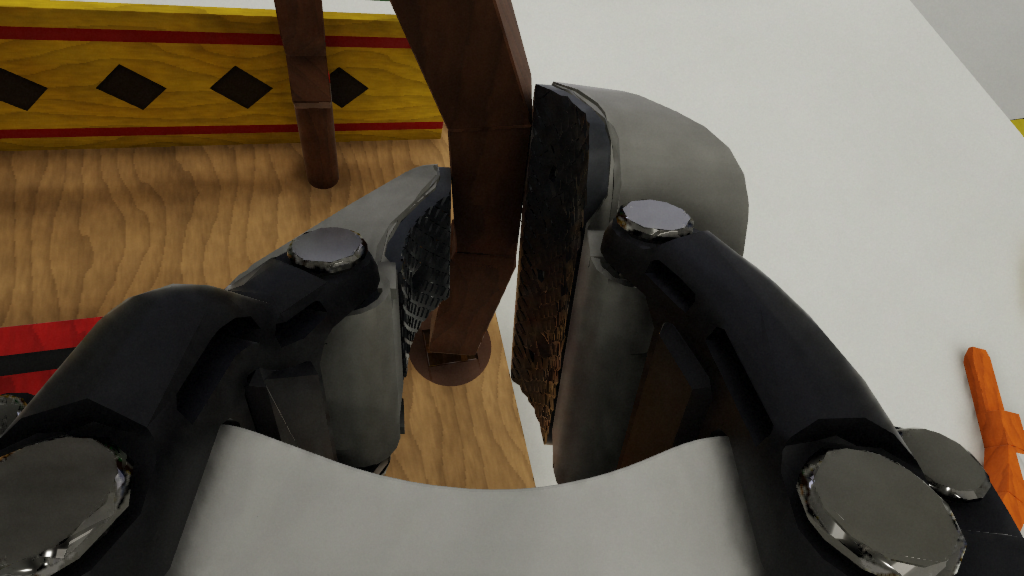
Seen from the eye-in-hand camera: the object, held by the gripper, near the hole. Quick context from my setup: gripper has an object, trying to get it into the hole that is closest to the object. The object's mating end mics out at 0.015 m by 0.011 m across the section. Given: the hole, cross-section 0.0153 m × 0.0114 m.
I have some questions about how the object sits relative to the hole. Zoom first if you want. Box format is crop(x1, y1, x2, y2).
crop(380, 260, 500, 380)
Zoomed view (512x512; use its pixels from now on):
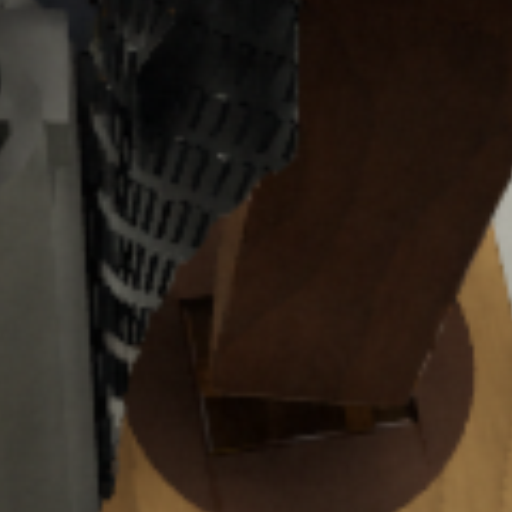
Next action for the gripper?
Turn the object 14 degrees counterclockwise, as seen from its upper end. Then guide it straight in.
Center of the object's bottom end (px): (306, 348)
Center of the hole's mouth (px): (299, 362)
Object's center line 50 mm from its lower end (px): (408, 34)
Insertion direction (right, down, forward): [-0.23, 0.42, 0.88]
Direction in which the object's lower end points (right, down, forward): [-0.22, 0.45, 0.87]
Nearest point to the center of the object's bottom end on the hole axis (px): (304, 348)
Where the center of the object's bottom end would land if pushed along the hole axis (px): (300, 362)
